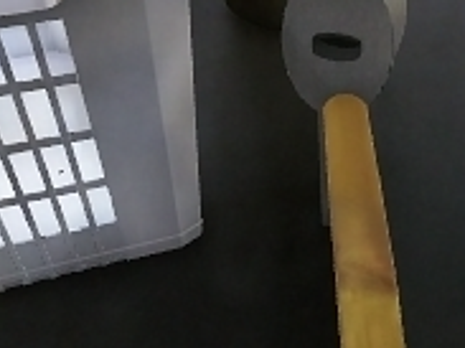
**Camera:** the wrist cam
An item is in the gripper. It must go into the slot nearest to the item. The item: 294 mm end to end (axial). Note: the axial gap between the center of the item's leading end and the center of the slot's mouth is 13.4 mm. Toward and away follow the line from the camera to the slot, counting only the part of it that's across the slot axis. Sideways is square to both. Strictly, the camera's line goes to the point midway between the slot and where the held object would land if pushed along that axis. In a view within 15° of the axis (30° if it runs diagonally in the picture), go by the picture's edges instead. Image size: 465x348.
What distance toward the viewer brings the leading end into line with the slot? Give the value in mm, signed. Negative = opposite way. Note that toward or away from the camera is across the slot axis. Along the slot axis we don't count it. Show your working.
Leading end at (343, 102), slot at (336, 47)
Gap along the axis ≈ 13.4 mm
Pushed straight in, it lands at (349, 87)
Its miss has a component of 23.4 px away from the viewer
Scale that way ≈ 2.62 px/mm
Offset = 23.4 / 2.62 = 8.9 mm
So: 8.9
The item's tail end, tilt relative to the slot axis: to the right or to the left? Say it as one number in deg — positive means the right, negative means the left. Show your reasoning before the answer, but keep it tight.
Leading end at (343, 102)
50 mm back along its center line: (350, 169)
If it were straight, that would be at (319, 160)
The difference has a component of 33.3 px to the right
At about 2.47 px/mm, that's 33.3 / 2.47 = 13.5 mm
Its tail end leans asin(13.5 / 50) = 16° that way, so its leading end points to the left
So: 16
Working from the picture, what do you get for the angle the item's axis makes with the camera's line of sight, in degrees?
26 degrees
